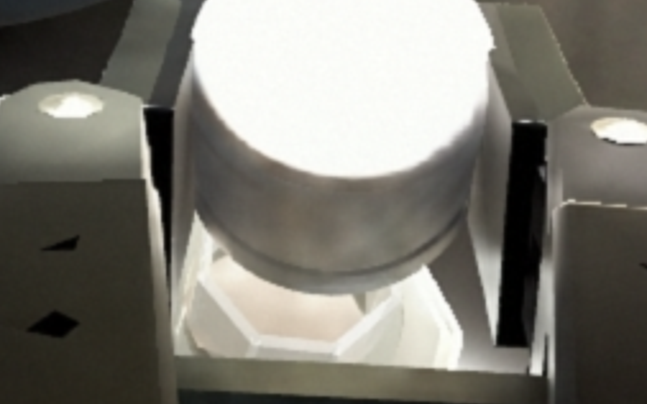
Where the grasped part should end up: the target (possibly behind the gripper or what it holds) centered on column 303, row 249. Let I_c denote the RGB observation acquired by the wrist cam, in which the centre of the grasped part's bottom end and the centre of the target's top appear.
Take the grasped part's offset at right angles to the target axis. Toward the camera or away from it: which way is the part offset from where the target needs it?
Away
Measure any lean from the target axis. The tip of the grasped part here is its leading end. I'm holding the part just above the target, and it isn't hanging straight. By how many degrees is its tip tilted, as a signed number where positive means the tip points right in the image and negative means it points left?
7.3°
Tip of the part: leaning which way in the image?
Right
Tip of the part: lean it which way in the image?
Left
